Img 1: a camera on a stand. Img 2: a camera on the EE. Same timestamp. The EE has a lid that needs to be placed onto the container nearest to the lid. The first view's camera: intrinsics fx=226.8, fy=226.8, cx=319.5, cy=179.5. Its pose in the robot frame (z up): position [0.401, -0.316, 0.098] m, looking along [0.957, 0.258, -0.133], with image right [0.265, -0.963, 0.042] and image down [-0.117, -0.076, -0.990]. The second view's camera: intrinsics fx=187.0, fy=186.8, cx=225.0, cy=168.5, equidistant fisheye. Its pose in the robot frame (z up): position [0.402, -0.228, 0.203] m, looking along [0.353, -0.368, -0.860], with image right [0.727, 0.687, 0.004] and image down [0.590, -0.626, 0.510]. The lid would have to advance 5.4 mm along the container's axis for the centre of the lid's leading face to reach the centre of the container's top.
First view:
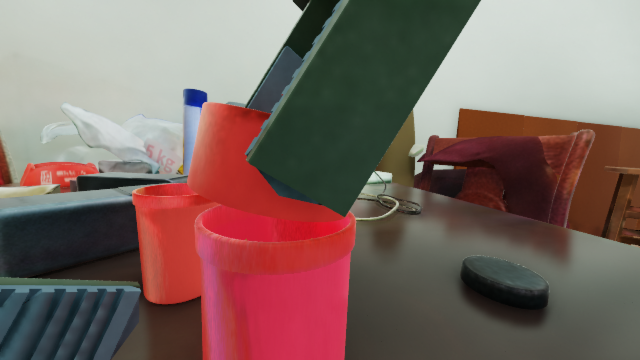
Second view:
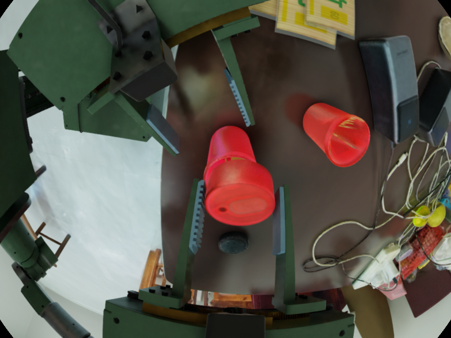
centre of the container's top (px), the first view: (280, 213)
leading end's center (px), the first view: (274, 193)
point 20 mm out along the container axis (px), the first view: (281, 149)
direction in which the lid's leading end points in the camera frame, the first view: [-0.24, 0.96, 0.12]
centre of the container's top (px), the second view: (232, 181)
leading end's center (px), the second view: (240, 185)
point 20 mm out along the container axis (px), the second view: (233, 197)
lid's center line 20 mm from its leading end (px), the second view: (239, 205)
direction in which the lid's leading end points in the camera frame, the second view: [0.08, -0.66, 0.75]
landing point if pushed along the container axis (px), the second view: (239, 181)
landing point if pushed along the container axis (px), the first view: (273, 208)
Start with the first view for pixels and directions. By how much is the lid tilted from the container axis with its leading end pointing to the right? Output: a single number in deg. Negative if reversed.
-11.4
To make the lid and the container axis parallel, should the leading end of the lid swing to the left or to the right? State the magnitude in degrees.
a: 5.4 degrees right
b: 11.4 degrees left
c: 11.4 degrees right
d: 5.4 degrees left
c
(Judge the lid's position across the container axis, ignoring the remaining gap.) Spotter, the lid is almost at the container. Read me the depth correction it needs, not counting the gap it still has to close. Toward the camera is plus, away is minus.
+5.5 mm
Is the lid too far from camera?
Yes
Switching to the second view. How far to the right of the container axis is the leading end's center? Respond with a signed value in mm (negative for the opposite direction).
5.9
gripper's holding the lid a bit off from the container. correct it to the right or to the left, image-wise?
to the left
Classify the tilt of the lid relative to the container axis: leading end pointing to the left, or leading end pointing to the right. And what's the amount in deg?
right, 5.7 degrees
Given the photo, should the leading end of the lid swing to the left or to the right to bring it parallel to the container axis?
left
